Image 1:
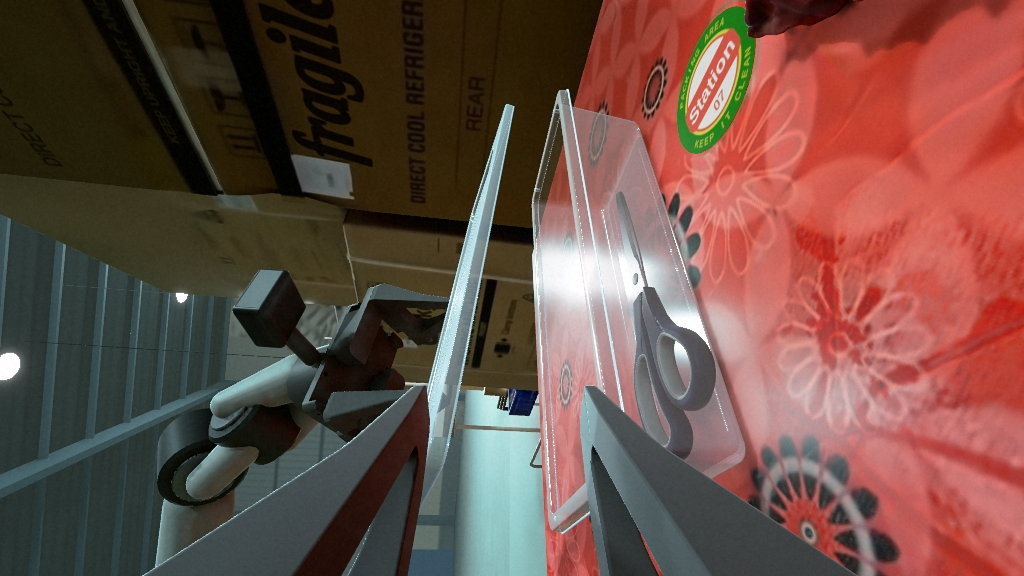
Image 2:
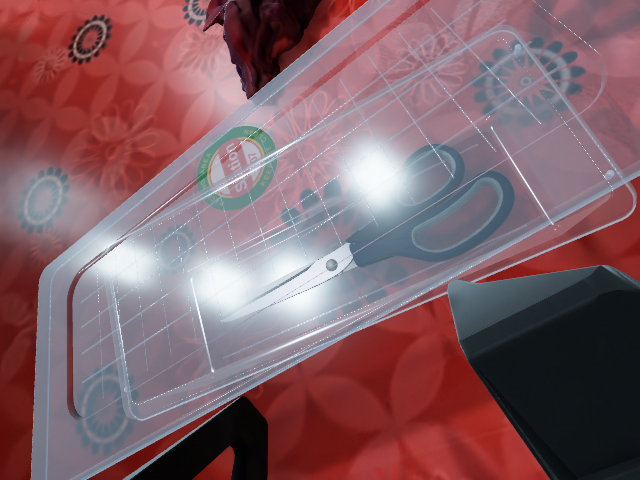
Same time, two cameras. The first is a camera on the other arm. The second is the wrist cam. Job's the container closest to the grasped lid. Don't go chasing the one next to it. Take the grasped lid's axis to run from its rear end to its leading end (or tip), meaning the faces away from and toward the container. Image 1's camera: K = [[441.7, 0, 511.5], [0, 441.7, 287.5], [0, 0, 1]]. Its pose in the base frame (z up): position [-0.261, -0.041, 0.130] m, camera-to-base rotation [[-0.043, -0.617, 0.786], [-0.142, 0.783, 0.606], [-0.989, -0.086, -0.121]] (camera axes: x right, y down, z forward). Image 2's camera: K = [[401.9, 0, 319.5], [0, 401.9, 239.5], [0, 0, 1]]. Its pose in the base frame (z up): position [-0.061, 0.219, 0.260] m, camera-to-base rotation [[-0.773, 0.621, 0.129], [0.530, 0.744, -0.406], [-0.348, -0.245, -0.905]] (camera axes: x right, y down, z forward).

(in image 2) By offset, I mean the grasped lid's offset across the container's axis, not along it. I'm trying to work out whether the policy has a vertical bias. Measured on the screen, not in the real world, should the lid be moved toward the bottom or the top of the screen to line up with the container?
Top
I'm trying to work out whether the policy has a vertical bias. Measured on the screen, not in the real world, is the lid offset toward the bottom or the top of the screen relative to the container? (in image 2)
Bottom
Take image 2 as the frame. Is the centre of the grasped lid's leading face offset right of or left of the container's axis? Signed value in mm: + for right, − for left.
3
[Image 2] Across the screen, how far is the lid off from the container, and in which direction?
3 mm to the right
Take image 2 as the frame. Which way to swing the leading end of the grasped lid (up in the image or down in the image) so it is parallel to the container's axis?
Up
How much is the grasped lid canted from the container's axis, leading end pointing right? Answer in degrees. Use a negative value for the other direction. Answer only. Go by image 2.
10
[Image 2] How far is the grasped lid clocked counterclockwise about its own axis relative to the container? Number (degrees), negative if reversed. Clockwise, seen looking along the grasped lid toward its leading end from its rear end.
4
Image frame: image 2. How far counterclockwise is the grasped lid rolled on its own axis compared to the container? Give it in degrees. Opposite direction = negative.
4
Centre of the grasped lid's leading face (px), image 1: [469, 279]
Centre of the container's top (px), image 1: [554, 276]
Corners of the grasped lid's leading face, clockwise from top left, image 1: [515, 102], [445, 463], [401, 543], [478, 215]
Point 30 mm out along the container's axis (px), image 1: [509, 272]
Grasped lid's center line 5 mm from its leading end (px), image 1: [462, 277]
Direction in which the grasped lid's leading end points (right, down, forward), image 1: [0.95, 0.27, 0.16]
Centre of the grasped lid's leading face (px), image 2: [264, 220]
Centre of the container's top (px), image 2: [307, 230]
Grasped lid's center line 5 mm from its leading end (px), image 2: [256, 215]
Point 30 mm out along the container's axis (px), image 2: [283, 213]
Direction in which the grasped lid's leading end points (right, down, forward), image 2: [0.50, 0.32, 0.81]
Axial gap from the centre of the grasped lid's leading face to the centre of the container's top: 55 mm
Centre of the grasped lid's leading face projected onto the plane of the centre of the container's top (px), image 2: [313, 250]
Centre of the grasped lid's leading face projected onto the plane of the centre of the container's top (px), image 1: [550, 286]
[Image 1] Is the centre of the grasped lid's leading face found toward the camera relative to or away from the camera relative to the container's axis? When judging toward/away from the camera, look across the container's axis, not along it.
Away
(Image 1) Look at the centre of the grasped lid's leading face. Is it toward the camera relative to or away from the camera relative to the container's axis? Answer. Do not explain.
Away
